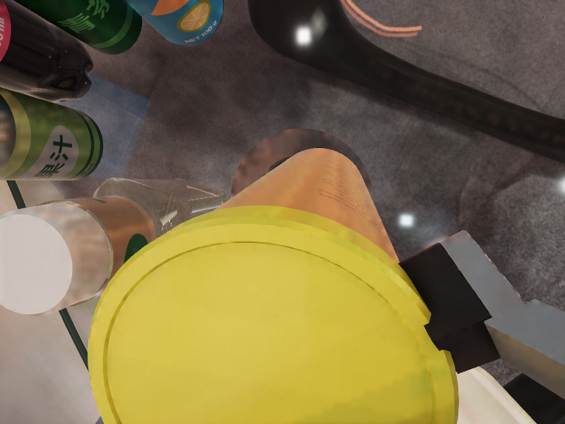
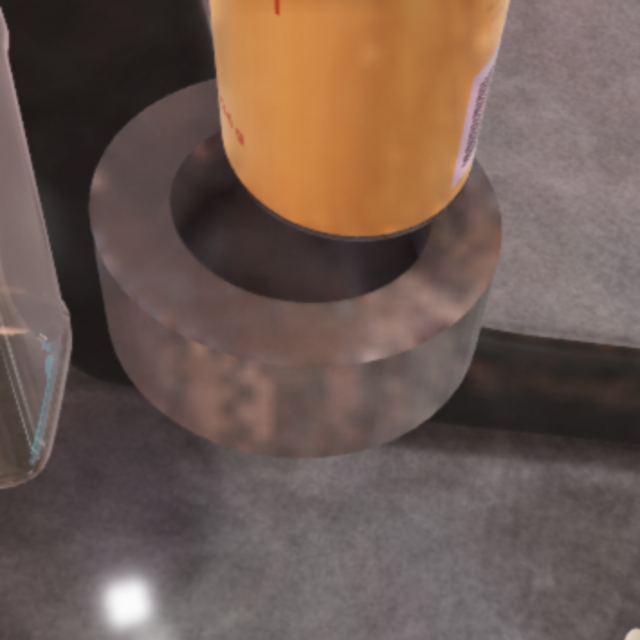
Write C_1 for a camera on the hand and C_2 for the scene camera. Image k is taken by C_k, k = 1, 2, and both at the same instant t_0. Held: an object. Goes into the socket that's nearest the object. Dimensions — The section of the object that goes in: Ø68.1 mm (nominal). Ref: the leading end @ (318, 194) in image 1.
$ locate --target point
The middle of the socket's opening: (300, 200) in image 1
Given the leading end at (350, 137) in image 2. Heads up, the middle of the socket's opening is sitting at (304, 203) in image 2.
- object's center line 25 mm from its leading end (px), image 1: (316, 201)
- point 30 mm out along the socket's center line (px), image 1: (298, 202)
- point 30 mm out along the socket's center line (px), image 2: (308, 120)
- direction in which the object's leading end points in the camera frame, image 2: [-0.19, 0.40, 0.90]
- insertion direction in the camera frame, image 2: [-0.20, 0.55, 0.81]
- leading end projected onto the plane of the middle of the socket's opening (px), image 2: (346, 183)
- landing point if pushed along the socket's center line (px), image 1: (317, 193)
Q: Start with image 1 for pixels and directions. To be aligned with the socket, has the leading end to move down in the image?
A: yes
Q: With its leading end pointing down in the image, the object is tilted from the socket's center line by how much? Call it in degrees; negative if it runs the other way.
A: -8.8
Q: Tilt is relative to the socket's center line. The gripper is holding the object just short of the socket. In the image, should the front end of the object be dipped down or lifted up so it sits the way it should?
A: down
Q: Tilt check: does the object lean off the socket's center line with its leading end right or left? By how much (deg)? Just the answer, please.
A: 4.0 degrees right
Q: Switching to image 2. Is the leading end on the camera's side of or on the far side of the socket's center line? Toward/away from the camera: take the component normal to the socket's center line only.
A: far side
